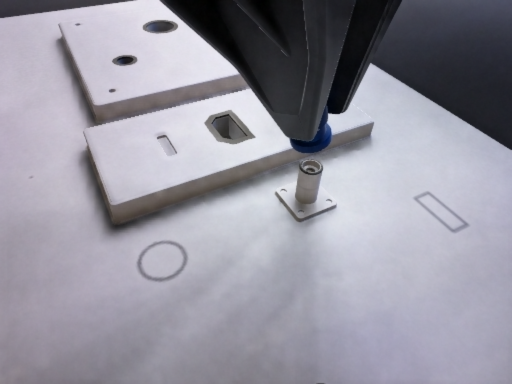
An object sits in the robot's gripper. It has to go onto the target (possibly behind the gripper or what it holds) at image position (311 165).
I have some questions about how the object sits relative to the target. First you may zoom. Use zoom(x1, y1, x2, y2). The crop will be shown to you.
zoom(270, 100, 370, 200)
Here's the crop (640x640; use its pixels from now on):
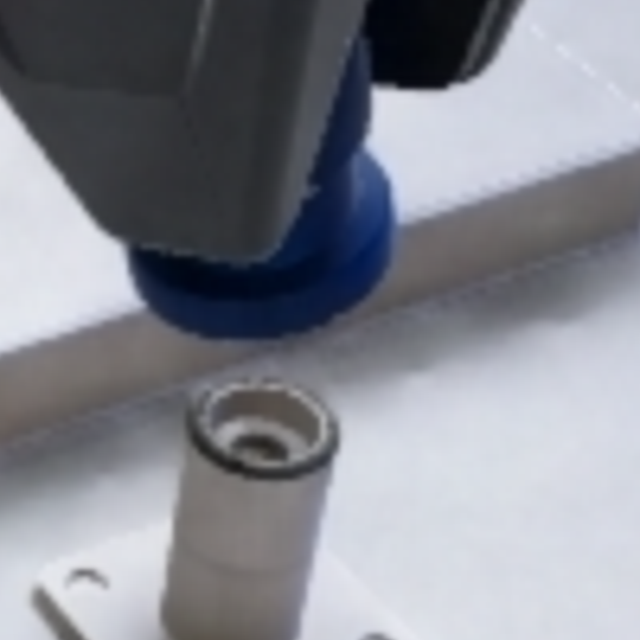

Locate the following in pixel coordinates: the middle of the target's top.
[264, 421]

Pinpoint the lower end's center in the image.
[261, 251]

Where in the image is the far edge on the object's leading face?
[272, 160]

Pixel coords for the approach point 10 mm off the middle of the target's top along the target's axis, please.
[289, 274]

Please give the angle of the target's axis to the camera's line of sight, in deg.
50°

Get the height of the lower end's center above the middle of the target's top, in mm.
10.1 mm

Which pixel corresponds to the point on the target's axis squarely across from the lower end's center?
[290, 272]

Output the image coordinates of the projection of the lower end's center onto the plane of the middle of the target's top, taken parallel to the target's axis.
[237, 400]

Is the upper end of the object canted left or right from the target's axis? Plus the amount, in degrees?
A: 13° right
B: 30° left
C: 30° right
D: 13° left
D

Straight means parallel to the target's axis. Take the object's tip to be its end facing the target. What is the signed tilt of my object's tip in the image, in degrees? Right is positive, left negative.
13°

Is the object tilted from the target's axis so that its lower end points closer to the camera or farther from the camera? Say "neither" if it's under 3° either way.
Farther

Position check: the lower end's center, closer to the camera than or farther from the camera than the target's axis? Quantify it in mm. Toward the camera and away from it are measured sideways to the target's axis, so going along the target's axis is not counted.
Farther, 1.5 mm

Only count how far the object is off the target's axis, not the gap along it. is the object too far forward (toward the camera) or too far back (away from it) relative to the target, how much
too far back, 1.5 mm
